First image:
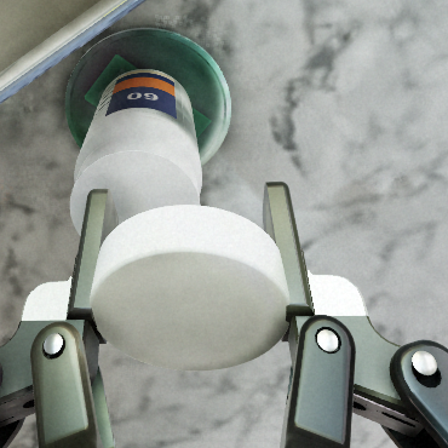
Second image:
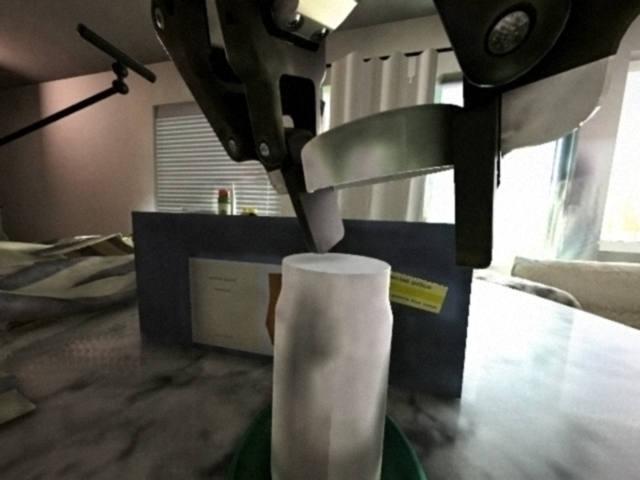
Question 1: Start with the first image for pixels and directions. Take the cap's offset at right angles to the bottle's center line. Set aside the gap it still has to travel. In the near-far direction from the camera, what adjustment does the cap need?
Move it farther from the camera.

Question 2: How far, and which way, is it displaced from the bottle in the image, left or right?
16.5 mm right

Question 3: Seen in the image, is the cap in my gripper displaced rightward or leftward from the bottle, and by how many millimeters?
Rightward, 16.5 mm

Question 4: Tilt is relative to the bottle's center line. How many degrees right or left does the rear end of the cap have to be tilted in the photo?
3° right.

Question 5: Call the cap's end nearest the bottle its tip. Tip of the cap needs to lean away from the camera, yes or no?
Yes

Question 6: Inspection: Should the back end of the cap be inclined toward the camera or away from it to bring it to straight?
The back end should be inclined 13° toward the camera.

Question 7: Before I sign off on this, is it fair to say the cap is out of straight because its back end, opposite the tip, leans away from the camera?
Yes
